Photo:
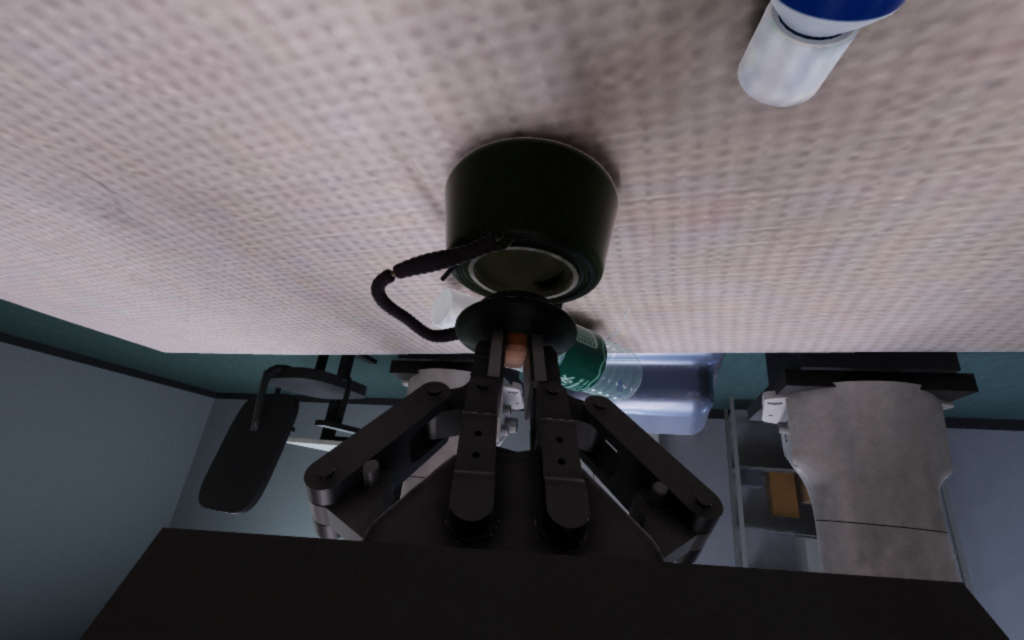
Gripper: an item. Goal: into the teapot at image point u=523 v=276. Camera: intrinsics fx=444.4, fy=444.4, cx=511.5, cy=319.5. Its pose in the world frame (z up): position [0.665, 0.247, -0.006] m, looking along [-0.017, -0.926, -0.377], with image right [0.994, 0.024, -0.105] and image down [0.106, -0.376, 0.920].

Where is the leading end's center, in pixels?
(517, 313)
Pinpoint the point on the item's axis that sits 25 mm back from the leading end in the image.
(514, 356)
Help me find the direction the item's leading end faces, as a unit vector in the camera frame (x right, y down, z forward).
[0.06, -0.85, 0.53]
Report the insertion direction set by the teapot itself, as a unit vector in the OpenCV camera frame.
[0.10, -0.92, 0.38]
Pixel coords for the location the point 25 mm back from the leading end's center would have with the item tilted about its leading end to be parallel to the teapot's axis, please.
(512, 359)
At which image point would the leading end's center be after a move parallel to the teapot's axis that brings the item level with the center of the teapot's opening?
(521, 276)
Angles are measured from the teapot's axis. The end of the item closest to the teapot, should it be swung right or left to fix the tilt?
It should be swung right.
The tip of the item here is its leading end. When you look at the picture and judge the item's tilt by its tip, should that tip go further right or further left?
The tip should go further right.
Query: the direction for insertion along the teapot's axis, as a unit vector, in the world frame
[0.00, 0.00, -1.00]
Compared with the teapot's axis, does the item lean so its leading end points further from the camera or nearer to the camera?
further
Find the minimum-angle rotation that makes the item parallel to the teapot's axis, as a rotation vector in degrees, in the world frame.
[10, -2, 0]
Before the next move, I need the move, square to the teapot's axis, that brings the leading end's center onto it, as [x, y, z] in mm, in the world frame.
[1.0, 0.0, 0.0]
